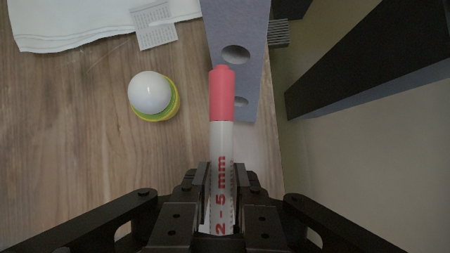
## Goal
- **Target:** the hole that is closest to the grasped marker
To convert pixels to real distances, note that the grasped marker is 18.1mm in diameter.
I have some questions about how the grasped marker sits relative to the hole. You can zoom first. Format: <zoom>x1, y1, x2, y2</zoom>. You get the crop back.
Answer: <zoom>140, 40, 300, 200</zoom>
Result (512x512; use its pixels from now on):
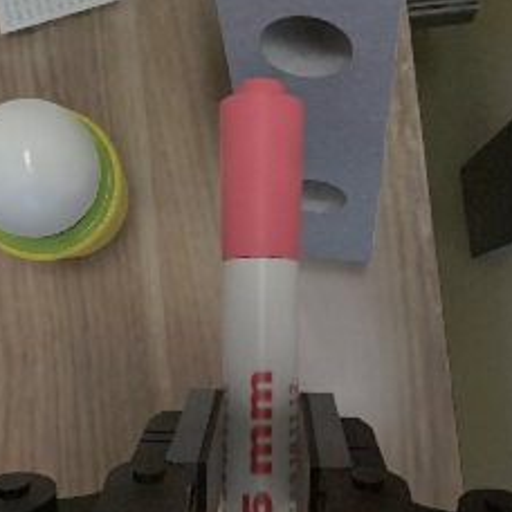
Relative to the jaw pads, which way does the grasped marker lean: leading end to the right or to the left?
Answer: left
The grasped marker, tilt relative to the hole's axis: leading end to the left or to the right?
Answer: left
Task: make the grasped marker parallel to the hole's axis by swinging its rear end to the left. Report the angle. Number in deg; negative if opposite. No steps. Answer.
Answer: 9
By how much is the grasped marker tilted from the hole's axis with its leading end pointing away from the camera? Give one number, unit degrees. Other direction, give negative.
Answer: -15
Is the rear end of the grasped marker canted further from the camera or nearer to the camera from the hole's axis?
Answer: further
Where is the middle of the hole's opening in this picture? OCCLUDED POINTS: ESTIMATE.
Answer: [305, 48]
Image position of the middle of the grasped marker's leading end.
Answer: [261, 84]
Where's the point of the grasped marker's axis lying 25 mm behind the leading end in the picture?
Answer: [261, 199]
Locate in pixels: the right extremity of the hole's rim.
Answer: [352, 56]
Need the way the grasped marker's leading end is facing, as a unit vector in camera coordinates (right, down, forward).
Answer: [0.00, -0.99, 0.11]
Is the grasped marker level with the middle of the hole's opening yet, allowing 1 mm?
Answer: no
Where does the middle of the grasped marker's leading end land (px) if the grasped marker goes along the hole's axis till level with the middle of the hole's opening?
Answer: [269, 43]
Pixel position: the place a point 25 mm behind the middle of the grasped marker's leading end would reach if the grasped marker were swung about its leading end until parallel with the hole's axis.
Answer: [243, 187]
